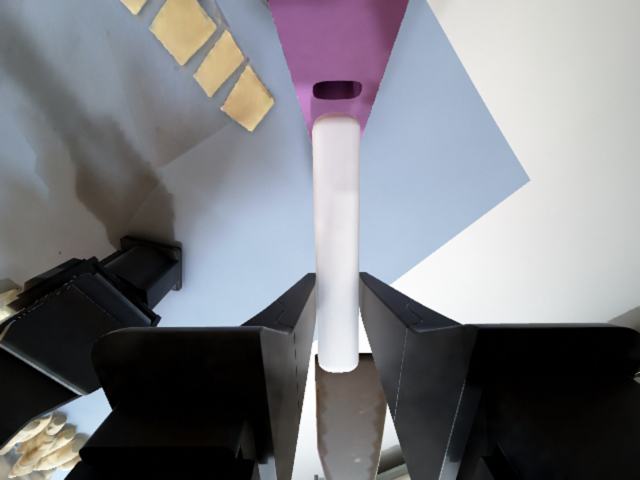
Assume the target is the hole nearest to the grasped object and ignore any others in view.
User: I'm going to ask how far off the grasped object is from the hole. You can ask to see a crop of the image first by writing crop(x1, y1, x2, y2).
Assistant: crop(170, 0, 470, 300)
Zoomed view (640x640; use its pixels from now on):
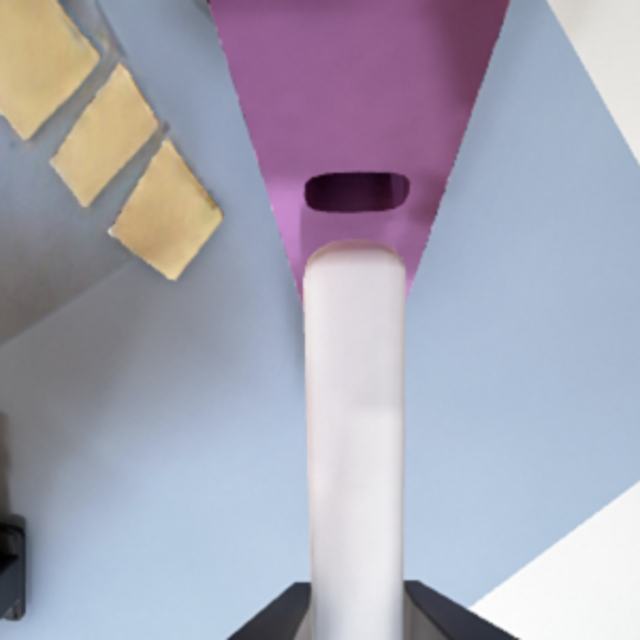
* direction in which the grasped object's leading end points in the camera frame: [-0.02, -0.99, -0.16]
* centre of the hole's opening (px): (356, 193)
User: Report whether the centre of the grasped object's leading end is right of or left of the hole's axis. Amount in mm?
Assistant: left, 0.5 mm
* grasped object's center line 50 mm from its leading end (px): (355, 496)
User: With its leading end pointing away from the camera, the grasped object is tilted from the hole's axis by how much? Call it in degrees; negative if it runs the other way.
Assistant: -3
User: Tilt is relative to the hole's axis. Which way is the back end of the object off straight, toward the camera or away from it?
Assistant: Away from the camera, by 3°.
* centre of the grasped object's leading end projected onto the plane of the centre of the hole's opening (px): (353, 182)
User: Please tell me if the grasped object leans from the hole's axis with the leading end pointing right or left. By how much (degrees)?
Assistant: 0°
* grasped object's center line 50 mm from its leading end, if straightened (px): (355, 497)
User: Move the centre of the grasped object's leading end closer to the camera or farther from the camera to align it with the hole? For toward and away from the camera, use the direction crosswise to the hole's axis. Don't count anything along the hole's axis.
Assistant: farther
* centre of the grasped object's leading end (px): (353, 242)
